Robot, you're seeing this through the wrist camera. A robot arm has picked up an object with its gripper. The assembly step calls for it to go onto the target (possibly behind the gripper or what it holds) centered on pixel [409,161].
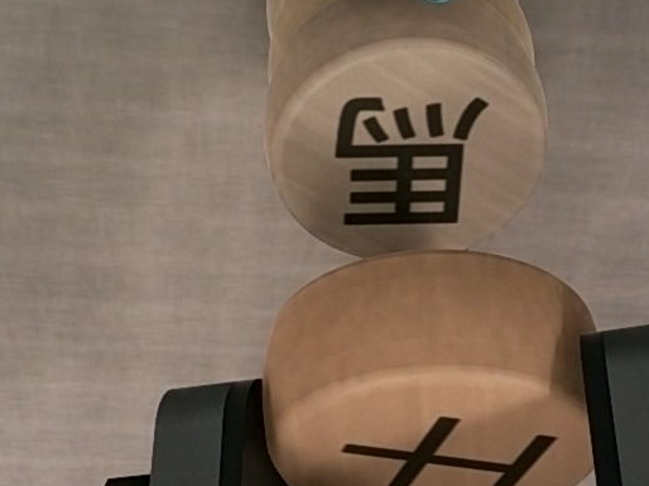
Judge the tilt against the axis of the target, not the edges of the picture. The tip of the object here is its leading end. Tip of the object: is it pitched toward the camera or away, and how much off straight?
Toward, 16°
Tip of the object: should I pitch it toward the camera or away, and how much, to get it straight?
Away, 16°
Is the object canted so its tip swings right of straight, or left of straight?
Right
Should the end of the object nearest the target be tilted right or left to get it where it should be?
left
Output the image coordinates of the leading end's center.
(431, 332)
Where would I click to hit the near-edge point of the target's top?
(393, 43)
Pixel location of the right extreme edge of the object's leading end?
(594, 321)
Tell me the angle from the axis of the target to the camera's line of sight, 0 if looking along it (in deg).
37
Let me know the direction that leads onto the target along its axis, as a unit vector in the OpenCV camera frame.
[-0.05, -0.61, 0.79]
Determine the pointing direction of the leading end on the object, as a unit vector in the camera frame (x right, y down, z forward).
[0.00, -0.81, 0.59]
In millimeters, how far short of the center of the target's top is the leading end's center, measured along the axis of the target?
22 mm
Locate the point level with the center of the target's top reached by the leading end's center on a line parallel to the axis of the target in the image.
(407, 161)
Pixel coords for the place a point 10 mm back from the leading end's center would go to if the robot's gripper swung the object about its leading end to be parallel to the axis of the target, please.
(444, 430)
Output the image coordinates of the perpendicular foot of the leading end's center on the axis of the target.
(433, 332)
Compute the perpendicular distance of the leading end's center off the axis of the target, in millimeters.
0
